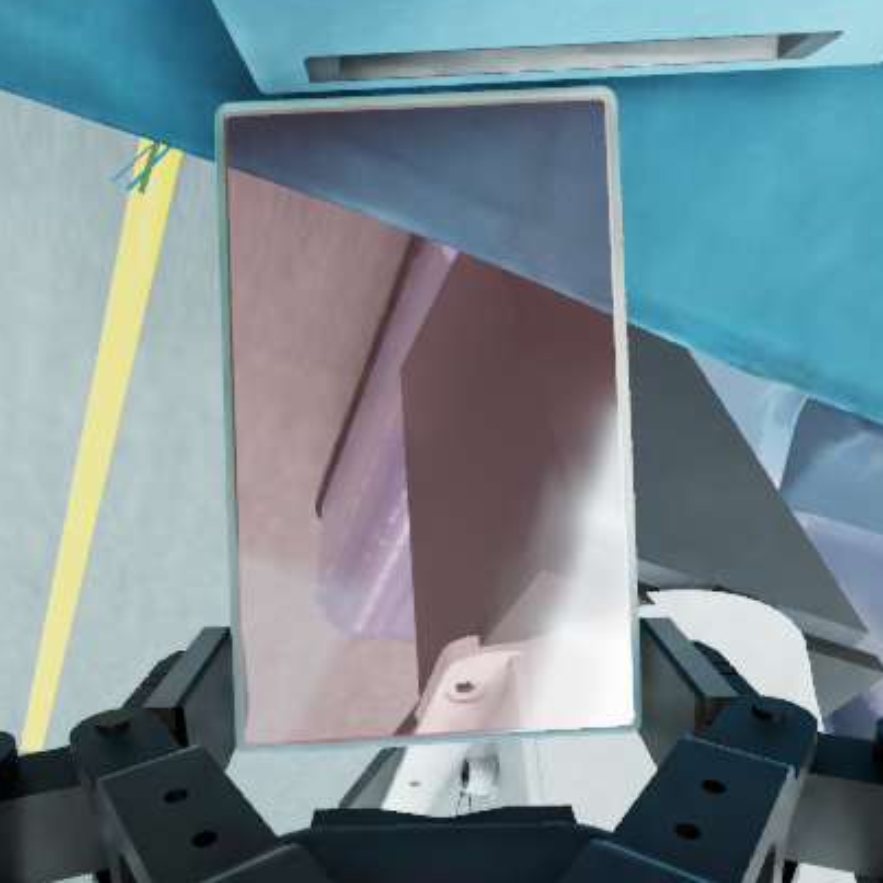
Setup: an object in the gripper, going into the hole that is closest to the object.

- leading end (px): (412, 98)
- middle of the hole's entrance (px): (568, 57)
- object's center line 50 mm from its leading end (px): (423, 365)
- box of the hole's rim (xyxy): [335, 33, 813, 80]
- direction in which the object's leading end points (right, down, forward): [-0.04, -1.00, -0.06]
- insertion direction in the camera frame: [-0.05, -0.97, -0.25]
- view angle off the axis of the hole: 72.1°
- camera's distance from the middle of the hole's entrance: 15.4 cm
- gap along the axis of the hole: 2 mm
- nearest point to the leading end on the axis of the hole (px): (568, 71)
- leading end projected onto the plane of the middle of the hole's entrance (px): (412, 86)
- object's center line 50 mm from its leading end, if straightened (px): (425, 368)

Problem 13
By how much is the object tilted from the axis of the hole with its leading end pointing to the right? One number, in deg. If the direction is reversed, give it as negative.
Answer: -0.6

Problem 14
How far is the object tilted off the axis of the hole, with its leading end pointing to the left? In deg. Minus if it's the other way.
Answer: +0.6

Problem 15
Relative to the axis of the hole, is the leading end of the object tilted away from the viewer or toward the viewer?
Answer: away

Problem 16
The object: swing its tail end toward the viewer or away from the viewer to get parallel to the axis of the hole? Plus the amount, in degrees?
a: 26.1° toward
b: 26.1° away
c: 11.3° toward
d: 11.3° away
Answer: d

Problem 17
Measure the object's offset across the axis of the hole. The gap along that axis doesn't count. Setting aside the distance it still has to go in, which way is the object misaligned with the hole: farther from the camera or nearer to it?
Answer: Farther

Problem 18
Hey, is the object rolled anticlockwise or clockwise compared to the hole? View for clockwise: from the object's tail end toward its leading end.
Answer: anticlockwise

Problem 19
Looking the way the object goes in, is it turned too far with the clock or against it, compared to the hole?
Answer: Against it
